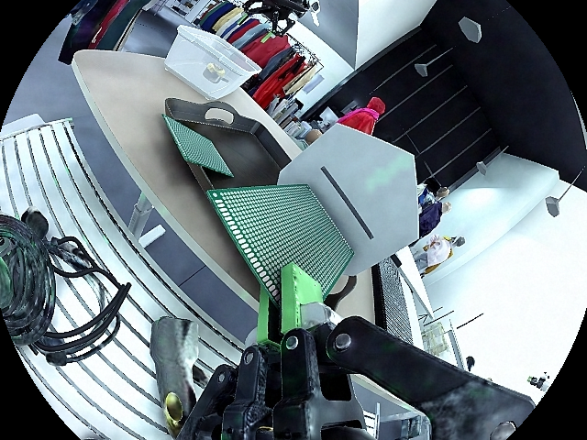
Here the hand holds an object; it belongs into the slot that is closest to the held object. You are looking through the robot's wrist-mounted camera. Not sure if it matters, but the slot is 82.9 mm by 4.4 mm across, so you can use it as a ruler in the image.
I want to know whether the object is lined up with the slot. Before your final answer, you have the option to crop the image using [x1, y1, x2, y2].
[250, 130, 430, 310]
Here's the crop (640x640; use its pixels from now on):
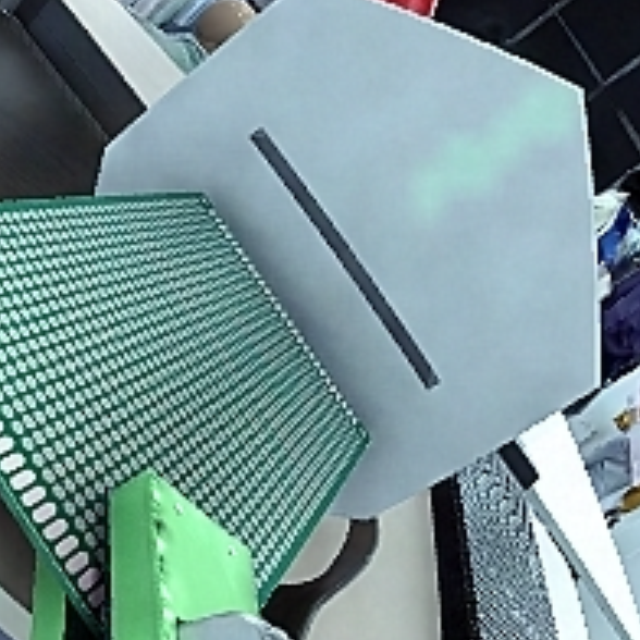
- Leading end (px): [285, 314]
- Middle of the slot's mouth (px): [347, 258]
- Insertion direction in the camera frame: [0.40, -0.22, 0.89]
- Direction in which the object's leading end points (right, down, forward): [0.46, -0.17, 0.87]
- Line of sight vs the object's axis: 20°
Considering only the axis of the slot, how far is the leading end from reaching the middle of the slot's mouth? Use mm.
Unclear from nearly end-on: probably 0 to 21 mm. A side view would help.
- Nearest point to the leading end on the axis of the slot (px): [343, 261]
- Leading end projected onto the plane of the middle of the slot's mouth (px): [291, 309]
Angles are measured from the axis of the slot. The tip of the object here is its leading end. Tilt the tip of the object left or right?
Left
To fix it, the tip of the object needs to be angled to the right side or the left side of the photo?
It needs to be angled to the left side.
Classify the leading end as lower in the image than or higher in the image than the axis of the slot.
Lower
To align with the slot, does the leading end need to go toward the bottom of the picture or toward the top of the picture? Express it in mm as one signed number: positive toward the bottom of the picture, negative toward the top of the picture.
-15
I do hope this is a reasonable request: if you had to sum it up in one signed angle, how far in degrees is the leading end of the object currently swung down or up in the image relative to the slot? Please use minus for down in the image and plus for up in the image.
-2°
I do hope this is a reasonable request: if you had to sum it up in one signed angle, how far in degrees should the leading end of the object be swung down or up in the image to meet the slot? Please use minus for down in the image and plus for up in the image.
+2°
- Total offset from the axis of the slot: 21 mm
